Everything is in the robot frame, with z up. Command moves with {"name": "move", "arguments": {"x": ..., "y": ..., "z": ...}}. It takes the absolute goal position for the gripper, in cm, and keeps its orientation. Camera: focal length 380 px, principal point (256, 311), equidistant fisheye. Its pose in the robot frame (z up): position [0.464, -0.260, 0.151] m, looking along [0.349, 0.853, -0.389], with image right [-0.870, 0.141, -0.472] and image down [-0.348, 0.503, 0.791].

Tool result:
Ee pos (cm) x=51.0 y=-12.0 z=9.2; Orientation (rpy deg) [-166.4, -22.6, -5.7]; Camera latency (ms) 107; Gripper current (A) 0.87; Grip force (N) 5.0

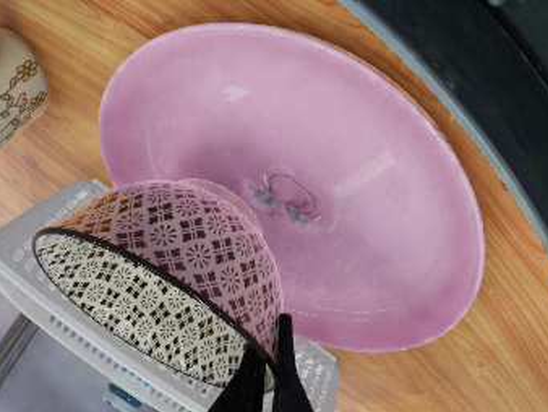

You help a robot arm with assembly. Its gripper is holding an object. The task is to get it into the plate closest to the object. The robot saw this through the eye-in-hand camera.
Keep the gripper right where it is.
{"name": "move", "arguments": {"x": 51.0, "y": -12.0, "z": 9.2}}
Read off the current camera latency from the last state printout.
107 ms
